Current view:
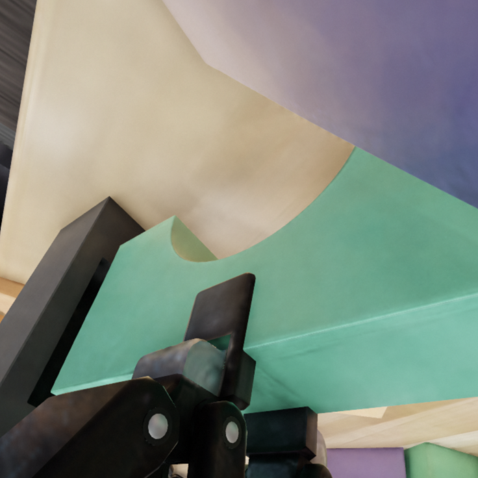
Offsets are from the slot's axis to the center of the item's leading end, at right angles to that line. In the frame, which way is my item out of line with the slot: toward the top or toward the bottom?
top
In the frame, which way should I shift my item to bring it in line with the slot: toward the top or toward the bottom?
bottom
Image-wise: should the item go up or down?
Down
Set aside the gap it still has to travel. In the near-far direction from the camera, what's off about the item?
It's too far from the camera.
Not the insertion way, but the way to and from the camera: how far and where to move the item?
1.9 mm closer to the camera
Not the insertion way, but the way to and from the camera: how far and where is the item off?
1.9 mm too far from the camera
